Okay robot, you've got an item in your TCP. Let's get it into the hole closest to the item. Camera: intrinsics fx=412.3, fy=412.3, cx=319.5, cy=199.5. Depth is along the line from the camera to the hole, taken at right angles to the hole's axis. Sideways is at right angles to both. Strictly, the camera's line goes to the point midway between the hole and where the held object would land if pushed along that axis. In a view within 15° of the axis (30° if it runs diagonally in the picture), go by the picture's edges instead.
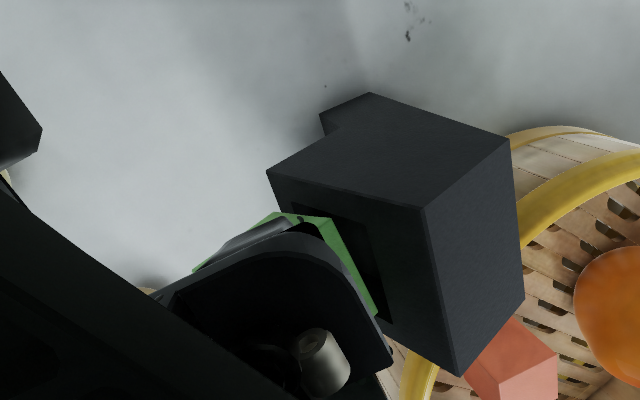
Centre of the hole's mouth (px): (339, 260)
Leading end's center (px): (324, 258)
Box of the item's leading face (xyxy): [273, 210, 381, 312]
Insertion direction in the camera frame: [0.73, -0.49, 0.48]
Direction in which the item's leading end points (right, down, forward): [0.70, -0.54, 0.46]
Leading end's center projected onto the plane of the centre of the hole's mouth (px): (332, 251)
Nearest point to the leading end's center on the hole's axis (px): (331, 266)
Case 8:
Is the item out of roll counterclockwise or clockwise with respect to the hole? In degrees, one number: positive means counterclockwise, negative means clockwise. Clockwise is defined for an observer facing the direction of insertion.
9.7
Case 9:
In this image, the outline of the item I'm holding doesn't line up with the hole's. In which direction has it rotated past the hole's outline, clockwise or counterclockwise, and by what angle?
Counterclockwise, 9.7°.
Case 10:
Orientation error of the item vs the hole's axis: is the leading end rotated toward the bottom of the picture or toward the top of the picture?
Up
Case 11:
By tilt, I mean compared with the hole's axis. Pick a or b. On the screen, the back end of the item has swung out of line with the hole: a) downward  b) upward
a
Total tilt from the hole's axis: 3.8°
